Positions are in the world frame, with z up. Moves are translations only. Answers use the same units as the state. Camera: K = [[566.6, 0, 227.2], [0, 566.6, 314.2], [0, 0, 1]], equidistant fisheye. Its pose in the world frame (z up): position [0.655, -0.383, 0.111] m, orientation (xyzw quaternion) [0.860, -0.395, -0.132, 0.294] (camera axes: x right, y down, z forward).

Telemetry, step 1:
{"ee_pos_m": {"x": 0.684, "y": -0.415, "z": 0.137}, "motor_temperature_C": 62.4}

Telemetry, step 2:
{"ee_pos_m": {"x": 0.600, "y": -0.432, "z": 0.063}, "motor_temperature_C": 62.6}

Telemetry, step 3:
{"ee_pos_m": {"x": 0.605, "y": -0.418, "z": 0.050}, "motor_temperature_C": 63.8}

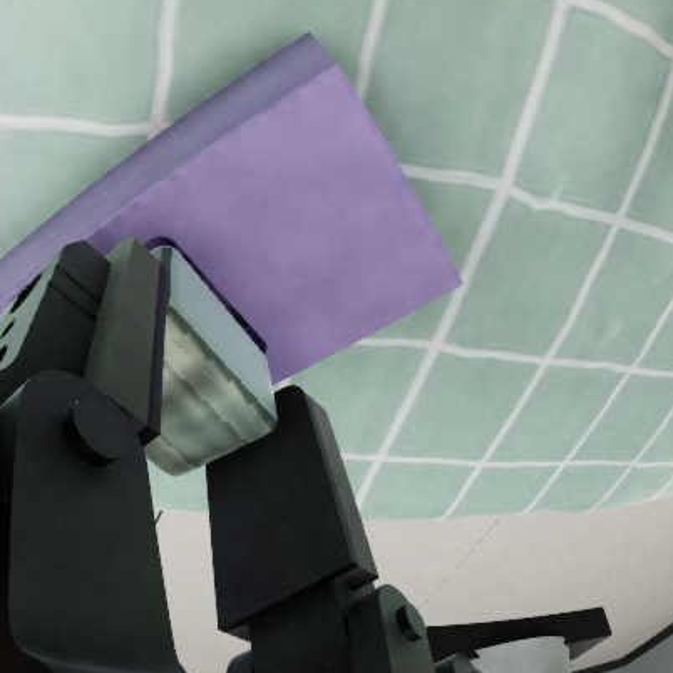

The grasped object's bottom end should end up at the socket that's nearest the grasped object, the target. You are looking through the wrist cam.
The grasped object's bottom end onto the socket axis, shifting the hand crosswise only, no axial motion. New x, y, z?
{"x": 0.603, "y": -0.419, "z": 0.050}
